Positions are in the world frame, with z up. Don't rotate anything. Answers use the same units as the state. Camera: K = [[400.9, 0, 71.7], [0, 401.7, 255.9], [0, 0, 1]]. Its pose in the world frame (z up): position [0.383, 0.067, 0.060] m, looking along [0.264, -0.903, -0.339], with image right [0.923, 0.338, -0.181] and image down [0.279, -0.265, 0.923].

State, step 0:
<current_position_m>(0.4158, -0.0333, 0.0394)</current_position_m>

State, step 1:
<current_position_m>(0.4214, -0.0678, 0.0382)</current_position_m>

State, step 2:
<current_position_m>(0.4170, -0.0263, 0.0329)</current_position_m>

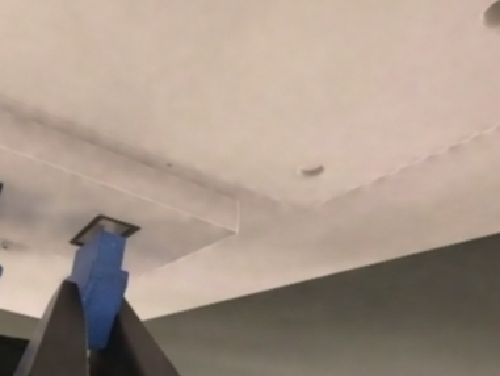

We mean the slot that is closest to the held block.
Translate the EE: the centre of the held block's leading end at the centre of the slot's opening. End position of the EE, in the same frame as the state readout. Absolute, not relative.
(0.4187, -0.0302, 0.0285)

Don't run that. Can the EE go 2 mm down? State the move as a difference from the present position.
(0.0000, 0.0000, -0.0020)
